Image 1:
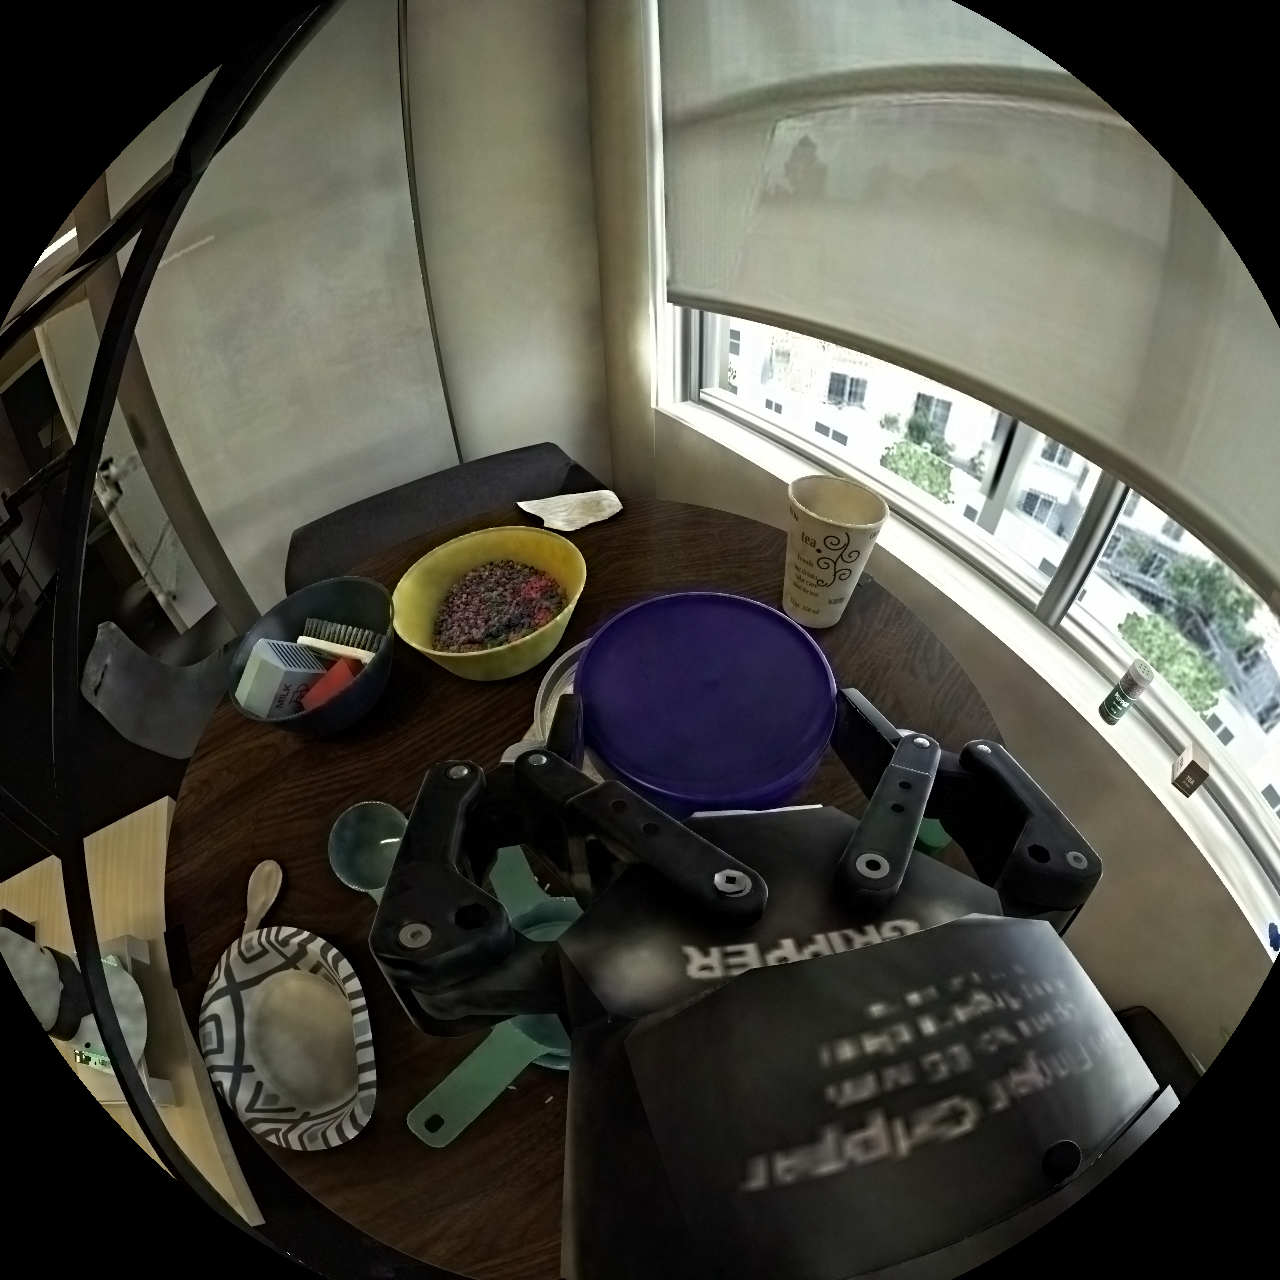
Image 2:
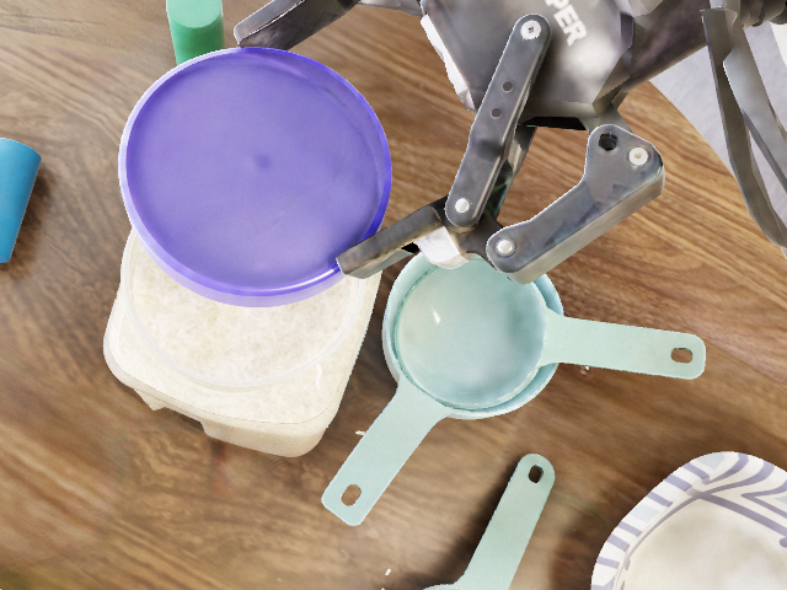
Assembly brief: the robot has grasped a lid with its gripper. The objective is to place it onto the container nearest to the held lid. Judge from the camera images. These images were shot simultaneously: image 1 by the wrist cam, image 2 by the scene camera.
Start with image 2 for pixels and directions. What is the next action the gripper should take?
Shift the lid 7 mm left and 28 mm towards the camera. Then push it straight on.
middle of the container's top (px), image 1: (639, 701)
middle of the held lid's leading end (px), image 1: (705, 705)
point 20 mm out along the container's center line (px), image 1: (638, 668)
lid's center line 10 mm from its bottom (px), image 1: (708, 688)
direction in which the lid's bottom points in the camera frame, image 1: [0.02, 0.69, 0.72]
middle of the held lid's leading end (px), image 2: (258, 181)
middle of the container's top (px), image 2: (246, 268)
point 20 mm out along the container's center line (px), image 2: (244, 251)
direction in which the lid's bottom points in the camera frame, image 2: [-0.15, 0.27, 0.95]
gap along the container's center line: 15 mm
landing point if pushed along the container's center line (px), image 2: (258, 197)
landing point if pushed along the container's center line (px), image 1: (702, 728)
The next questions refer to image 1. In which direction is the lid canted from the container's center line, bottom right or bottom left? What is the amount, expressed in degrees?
0°
